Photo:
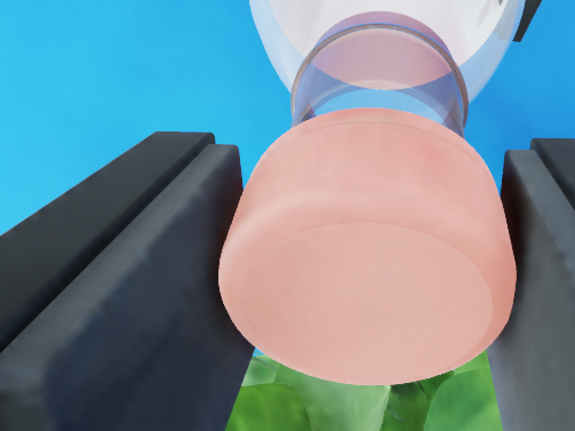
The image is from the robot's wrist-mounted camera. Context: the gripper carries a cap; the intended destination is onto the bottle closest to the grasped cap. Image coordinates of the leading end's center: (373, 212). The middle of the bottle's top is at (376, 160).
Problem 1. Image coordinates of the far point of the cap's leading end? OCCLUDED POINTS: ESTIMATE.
(367, 292)
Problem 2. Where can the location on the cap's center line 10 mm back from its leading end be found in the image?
(369, 275)
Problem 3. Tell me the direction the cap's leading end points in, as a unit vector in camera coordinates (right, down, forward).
[0.02, -0.64, 0.77]
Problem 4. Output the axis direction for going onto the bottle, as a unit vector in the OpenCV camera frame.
[0.03, -0.62, 0.78]
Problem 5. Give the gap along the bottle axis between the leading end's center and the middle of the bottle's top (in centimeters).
1.3 cm
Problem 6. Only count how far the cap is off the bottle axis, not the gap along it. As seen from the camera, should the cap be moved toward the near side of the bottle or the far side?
far
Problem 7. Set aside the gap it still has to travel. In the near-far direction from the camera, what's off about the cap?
It's too near the camera.
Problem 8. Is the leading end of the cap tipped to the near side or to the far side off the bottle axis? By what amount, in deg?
near side, 1°
